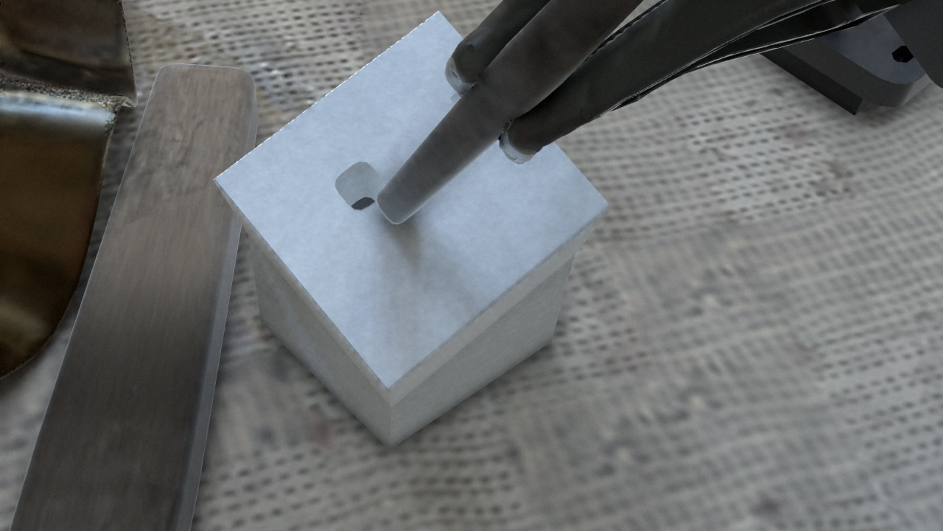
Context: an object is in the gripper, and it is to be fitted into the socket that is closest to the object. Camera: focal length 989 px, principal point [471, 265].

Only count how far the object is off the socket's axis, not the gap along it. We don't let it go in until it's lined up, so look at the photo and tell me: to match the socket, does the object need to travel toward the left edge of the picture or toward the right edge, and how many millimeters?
Toward the left edge, 6.5 mm
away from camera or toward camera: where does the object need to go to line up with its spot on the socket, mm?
away from camera, 5.2 mm
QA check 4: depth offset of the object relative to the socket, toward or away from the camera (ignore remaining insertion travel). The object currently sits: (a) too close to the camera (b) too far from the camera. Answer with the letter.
a
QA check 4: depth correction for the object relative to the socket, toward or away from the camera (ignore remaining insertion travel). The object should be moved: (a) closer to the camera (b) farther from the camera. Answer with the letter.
b
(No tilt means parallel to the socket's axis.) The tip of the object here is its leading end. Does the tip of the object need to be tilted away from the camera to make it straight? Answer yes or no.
no
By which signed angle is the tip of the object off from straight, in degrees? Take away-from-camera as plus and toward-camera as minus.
+5°
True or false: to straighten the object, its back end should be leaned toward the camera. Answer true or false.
false
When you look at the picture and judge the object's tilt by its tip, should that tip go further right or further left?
The tip should go further right.
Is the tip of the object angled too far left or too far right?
Too far left
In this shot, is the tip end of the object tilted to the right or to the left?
It's tilted to the left.
